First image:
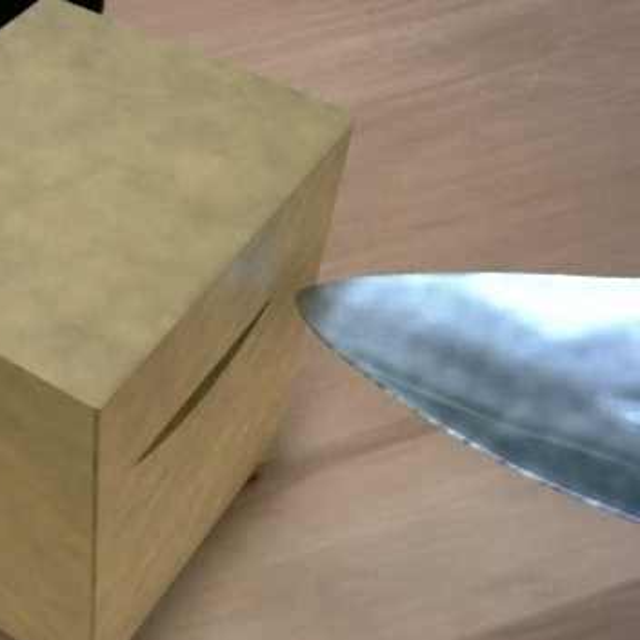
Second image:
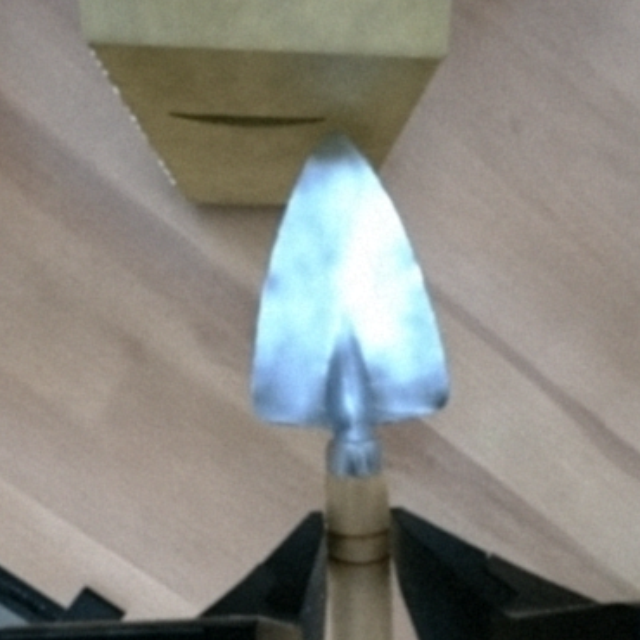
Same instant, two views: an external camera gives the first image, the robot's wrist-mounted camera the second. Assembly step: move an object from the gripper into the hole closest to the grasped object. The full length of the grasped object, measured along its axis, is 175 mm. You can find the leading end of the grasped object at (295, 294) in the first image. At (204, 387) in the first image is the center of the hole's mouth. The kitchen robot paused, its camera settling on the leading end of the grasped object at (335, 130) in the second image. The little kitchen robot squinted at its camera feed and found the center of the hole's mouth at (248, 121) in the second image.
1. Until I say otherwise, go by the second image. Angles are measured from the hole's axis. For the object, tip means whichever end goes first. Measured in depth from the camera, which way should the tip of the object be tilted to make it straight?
Toward the camera

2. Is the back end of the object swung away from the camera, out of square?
No

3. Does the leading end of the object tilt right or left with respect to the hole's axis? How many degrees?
left, 3°

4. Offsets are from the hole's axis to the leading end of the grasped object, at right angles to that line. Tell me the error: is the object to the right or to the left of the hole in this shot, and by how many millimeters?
To the right, 21.9 millimeters

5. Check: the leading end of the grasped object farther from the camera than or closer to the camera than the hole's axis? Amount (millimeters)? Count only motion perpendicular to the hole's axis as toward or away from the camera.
closer, 2.9 mm
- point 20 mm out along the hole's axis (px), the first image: (323, 449)
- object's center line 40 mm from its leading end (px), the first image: (558, 377)
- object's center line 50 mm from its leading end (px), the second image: (345, 332)
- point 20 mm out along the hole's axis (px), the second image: (250, 207)
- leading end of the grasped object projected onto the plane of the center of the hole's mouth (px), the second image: (335, 116)
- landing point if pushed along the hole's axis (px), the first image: (277, 285)

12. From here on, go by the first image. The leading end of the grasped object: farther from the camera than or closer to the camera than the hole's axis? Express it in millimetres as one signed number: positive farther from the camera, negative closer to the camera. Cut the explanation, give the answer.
11.2

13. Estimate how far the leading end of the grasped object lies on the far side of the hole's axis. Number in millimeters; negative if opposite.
11.2

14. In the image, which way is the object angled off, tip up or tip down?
Tip down

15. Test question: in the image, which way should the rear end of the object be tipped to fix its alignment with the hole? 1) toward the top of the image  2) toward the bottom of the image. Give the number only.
2
